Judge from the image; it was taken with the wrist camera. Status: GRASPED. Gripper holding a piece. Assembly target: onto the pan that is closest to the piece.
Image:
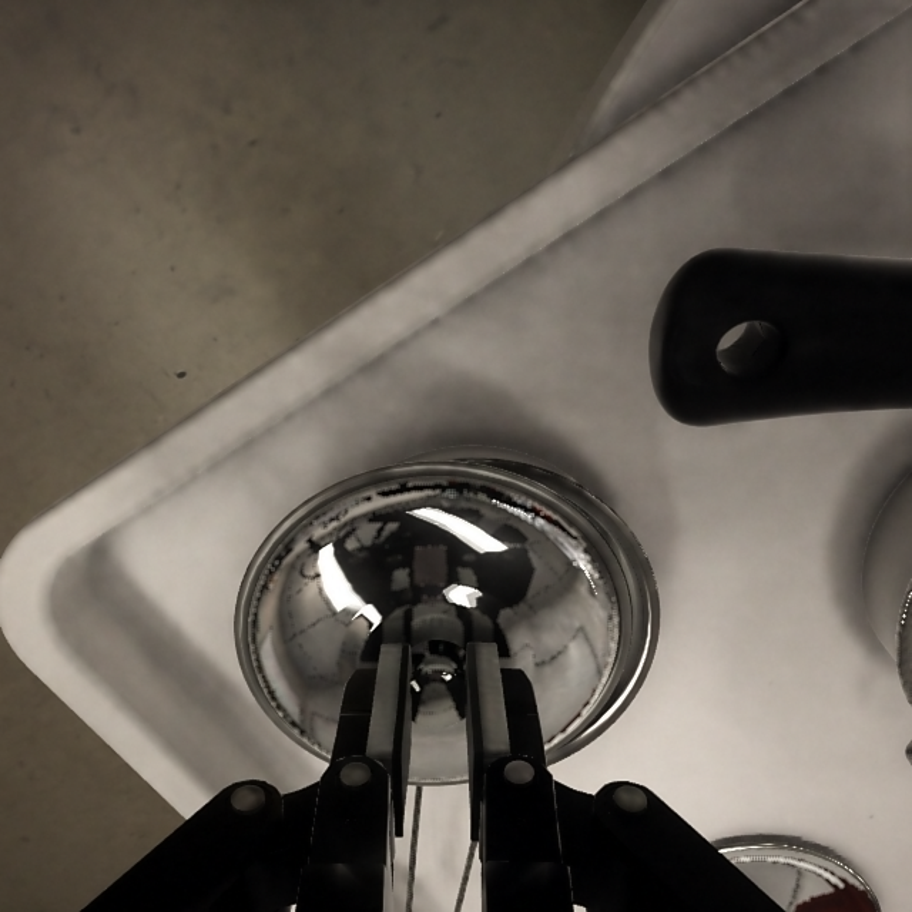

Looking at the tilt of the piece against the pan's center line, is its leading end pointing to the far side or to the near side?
Near side

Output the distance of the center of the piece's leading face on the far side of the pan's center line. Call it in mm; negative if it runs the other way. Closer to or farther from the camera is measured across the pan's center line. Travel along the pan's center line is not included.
-10.2

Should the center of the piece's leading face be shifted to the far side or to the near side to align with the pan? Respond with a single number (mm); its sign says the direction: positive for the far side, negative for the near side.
10.2
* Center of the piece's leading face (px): (435, 635)
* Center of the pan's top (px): (473, 633)
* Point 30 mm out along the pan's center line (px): (479, 705)
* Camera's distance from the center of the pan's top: 23.5 cm
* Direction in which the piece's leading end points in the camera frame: [-0.04, -0.44, 0.90]

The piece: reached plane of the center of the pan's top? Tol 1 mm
No
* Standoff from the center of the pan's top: 15.6 mm
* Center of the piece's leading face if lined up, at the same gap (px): (476, 668)
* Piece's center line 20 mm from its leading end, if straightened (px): (435, 685)
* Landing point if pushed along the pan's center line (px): (434, 601)
